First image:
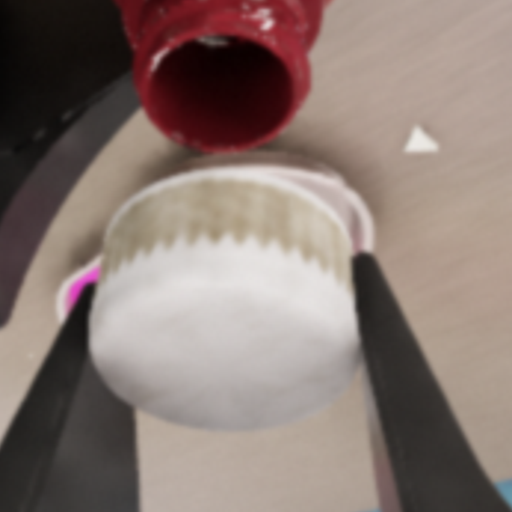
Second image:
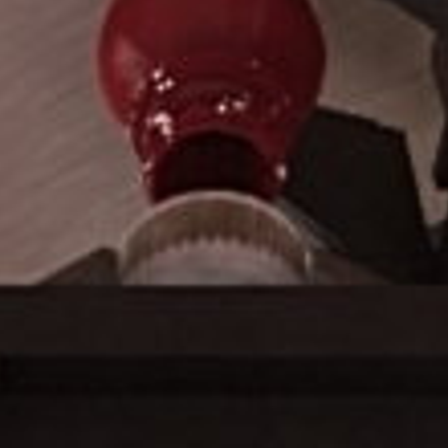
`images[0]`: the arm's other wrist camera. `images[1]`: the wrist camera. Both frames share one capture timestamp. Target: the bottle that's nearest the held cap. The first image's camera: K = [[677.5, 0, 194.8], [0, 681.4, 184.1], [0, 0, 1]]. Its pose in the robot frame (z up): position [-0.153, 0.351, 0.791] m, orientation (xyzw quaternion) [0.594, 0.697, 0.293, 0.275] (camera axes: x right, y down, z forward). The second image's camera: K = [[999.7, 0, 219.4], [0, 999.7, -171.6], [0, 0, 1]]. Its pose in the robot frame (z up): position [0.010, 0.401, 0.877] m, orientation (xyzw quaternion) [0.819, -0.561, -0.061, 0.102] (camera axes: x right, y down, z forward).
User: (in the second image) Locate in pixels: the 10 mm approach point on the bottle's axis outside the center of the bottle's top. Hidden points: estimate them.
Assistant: [214, 215]
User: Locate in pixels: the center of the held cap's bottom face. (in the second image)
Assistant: [211, 270]
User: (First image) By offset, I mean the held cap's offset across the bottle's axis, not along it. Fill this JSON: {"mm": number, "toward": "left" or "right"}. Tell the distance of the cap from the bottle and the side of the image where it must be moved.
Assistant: {"mm": 1, "toward": "left"}
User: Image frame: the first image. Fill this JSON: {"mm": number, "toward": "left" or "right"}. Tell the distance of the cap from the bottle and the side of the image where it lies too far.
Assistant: {"mm": 1, "toward": "right"}
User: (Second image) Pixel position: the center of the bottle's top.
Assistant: [213, 182]
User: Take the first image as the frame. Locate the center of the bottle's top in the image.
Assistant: [220, 96]
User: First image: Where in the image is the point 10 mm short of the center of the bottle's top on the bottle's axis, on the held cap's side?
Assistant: [219, 143]
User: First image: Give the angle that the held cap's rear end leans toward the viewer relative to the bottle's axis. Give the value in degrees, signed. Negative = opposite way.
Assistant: 5
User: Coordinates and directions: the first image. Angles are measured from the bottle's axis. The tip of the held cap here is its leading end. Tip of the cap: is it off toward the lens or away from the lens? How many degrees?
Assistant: Away from the lens, 5°
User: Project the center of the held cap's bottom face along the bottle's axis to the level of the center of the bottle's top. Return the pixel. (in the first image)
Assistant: [227, 109]
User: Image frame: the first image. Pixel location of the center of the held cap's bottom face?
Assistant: [227, 260]
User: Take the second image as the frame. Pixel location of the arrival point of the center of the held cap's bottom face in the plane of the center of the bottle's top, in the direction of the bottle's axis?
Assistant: [210, 169]
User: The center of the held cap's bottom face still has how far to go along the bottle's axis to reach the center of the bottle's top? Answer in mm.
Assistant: 28 mm
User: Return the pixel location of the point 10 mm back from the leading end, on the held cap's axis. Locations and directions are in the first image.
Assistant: [224, 328]
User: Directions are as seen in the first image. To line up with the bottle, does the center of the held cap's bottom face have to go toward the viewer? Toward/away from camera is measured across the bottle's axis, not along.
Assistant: Yes
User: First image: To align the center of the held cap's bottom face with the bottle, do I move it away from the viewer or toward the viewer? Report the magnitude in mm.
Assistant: Toward, 3 mm
